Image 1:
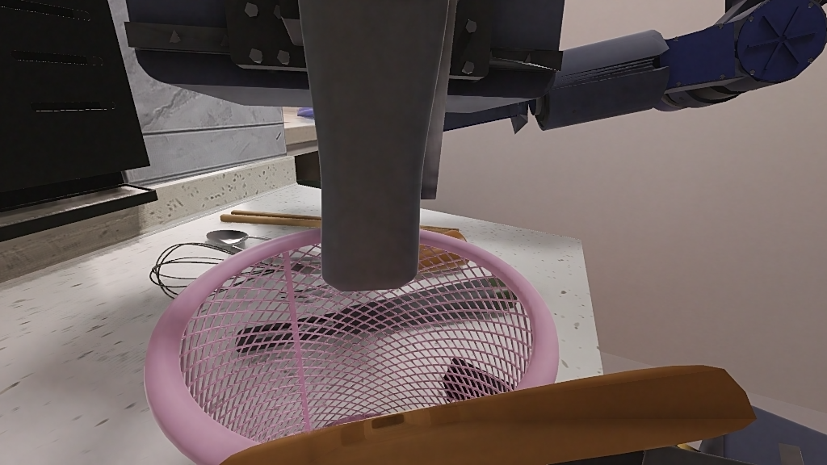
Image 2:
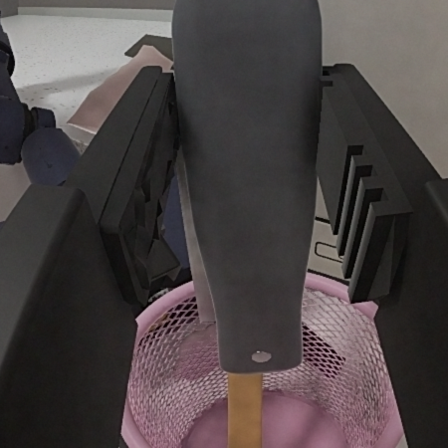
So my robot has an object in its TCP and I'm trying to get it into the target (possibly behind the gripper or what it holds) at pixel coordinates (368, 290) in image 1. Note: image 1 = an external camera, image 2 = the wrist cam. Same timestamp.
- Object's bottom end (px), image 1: (369, 281)
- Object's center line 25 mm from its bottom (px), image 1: (371, 181)
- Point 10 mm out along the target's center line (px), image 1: (368, 253)
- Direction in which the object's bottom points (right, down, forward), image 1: [-0.07, 0.89, 0.45]
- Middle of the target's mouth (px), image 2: (262, 366)
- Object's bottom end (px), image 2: (261, 364)
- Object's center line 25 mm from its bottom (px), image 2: (257, 307)
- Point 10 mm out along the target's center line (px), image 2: (261, 348)
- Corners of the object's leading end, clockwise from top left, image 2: (226, 354), (293, 349), (297, 372), (226, 377)
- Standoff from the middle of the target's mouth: 0.0021 m
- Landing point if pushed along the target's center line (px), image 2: (261, 367)
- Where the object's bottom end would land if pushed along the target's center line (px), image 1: (369, 289)
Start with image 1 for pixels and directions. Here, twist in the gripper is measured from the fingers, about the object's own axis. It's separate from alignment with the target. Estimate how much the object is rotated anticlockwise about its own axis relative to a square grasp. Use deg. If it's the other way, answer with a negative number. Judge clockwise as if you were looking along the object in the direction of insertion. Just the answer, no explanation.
+1
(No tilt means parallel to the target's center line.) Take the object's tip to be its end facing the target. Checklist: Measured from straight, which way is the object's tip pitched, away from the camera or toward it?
The tip is pitched 3° away from the camera.
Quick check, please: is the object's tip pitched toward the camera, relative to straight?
No
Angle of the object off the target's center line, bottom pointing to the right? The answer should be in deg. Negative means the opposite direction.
-1
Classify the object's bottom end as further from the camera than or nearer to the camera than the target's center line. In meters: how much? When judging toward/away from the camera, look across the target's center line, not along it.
0.0005 m further
